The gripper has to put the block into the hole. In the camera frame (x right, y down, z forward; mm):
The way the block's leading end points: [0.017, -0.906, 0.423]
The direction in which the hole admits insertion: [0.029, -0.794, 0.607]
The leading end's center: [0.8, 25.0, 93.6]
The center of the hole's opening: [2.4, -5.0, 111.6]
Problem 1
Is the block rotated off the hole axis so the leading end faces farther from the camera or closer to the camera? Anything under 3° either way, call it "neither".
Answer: Closer
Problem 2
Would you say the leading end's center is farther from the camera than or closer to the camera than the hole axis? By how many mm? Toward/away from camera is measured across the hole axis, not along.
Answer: Farther, 3.9 mm
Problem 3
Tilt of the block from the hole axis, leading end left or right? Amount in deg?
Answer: Left, 1°
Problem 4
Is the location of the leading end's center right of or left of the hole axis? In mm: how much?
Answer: Left, 0.5 mm
